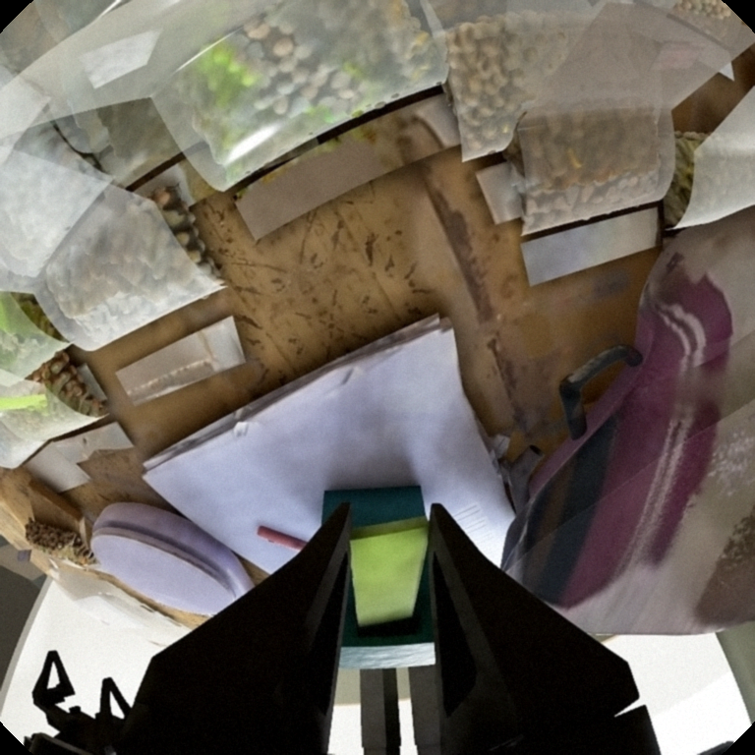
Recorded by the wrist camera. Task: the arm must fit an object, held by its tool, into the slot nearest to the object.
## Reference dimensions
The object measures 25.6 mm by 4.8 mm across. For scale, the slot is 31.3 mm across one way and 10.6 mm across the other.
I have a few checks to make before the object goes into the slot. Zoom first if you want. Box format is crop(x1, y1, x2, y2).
crop(320, 490, 480, 650)
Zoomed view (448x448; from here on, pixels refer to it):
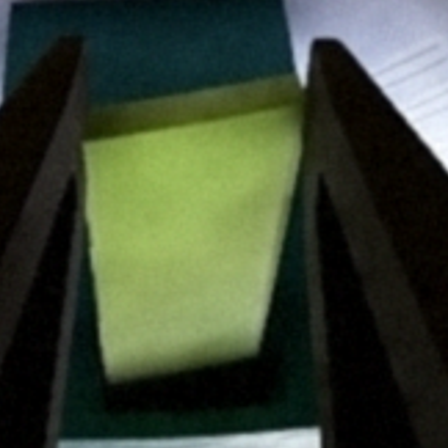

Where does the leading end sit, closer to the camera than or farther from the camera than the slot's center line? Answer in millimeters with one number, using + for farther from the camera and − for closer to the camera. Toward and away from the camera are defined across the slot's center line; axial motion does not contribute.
4.4

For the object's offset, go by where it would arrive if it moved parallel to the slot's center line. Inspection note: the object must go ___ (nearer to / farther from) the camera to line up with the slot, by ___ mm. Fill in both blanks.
Nearer to, 4.4 mm

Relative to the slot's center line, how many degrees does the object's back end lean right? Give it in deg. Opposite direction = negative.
1

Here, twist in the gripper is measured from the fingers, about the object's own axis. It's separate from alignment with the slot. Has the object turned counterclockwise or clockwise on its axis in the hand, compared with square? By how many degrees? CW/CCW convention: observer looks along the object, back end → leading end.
Counterclockwise, 14°

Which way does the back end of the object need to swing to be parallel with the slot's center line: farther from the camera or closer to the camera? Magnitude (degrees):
Closer, 1°

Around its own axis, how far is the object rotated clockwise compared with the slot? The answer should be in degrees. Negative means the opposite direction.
-10

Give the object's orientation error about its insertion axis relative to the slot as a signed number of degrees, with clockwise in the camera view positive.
-10°
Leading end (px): [180, 358]
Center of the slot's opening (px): [191, 383]
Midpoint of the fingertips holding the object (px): [197, 77]
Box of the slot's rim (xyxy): [96, 349, 288, 413]
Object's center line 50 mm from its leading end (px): [188, 221]
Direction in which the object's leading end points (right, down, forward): [0.00, 0.87, 0.49]
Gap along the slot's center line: 0.8 mm
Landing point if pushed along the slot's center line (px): [180, 360]
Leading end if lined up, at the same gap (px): [191, 381]
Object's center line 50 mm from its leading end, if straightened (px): [183, 227]
